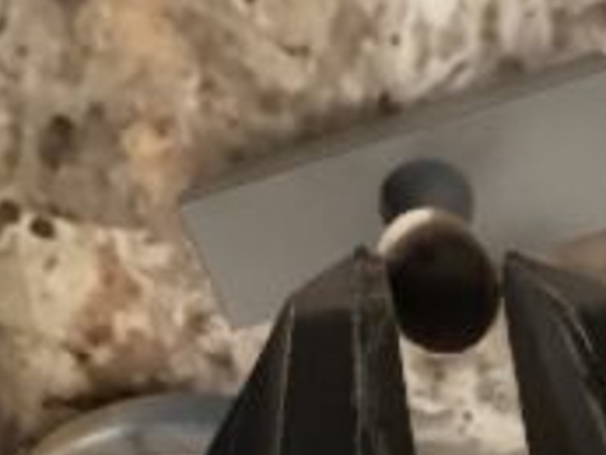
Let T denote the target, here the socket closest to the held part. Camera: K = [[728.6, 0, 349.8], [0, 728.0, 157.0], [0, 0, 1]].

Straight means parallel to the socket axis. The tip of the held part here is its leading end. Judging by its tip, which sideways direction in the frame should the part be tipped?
Right
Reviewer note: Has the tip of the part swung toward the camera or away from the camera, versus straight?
The tip has swung 10° away from the camera.
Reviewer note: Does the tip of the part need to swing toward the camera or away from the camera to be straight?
The tip needs to swing 10° toward the camera.
